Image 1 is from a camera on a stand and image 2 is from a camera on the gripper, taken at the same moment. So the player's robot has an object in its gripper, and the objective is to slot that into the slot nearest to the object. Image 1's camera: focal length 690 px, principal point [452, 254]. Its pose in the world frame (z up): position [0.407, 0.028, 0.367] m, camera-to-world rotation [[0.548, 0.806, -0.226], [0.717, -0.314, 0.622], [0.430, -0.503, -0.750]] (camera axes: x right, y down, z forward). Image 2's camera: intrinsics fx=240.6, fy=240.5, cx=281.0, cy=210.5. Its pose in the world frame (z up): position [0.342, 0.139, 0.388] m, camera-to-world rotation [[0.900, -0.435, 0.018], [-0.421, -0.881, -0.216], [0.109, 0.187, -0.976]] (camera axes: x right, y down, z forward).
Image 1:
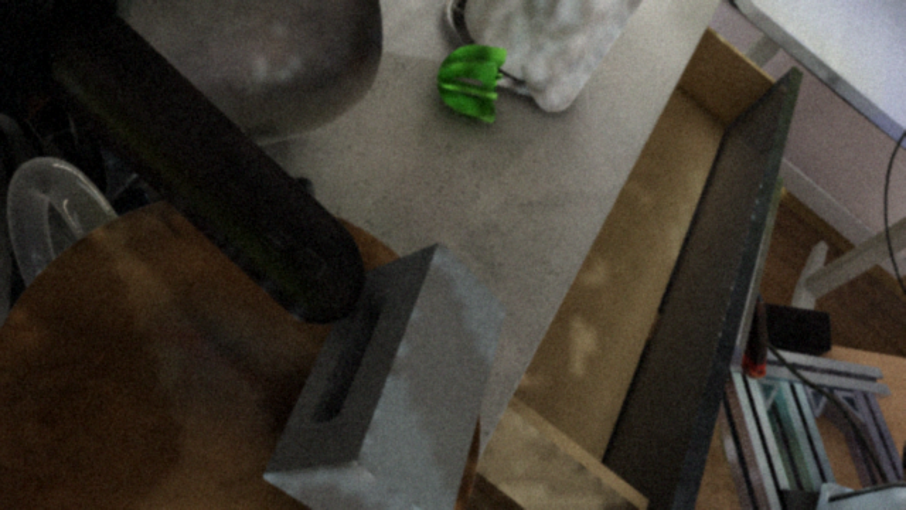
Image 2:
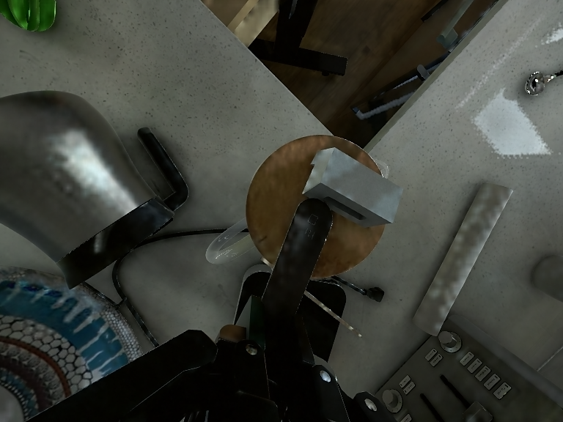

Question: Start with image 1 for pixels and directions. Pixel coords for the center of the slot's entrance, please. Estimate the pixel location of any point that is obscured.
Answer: [350, 356]
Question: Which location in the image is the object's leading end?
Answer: [355, 302]
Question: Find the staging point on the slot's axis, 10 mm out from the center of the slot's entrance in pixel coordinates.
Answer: [314, 326]
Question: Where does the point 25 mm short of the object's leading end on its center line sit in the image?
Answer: [272, 224]
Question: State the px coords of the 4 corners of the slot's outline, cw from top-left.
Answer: [362, 303], [389, 293], [337, 419], [308, 425]
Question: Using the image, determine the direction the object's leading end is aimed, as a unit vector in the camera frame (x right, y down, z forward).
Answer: [0.58, 0.65, 0.49]
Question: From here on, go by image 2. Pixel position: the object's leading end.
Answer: [320, 201]
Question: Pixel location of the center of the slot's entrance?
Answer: [344, 208]
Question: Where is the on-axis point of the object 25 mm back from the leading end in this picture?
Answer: [306, 236]
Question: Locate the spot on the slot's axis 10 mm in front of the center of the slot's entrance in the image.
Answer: [339, 222]
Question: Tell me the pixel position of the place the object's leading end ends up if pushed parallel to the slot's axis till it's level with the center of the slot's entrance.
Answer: [321, 199]
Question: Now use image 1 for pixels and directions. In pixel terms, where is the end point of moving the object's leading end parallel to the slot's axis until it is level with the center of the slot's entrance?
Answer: [358, 305]
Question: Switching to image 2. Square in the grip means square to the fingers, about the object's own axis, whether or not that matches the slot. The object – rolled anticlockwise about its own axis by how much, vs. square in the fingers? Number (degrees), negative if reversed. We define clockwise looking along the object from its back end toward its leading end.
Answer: -1
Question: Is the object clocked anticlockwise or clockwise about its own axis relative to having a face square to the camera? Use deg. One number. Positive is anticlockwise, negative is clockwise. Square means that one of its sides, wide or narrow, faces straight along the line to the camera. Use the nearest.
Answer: -19
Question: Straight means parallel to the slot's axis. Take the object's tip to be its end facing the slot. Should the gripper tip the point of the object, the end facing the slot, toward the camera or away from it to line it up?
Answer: Toward the camera
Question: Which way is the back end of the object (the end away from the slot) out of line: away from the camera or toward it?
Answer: Toward it
